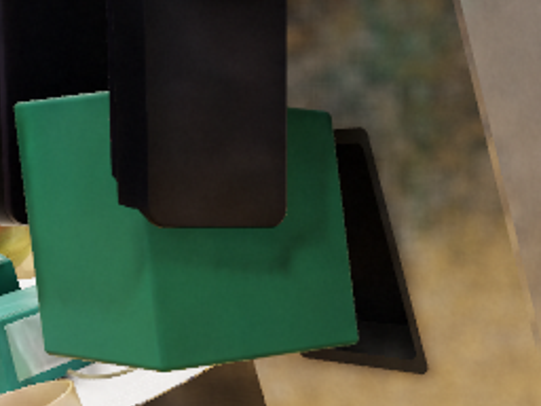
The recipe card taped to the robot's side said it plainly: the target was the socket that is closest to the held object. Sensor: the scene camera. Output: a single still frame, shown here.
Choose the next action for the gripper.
Tilt the held object's rear end 12.2 degrees down in the image and 6.7 degrees away from the camera, pivoting on its leading end. Move the held object 5 mm down in the image and 3 mm away from the camera. Then guide it straight in.
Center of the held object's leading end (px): (285, 227)
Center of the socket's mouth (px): (330, 251)
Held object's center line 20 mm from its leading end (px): (179, 224)
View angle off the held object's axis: 41.1 degrees
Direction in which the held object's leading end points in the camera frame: [0.65, -0.09, 0.76]
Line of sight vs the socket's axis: 43.9 degrees
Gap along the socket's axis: 11 mm
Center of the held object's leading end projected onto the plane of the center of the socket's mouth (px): (335, 211)
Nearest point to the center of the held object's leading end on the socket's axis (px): (281, 268)
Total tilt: 13.9 degrees
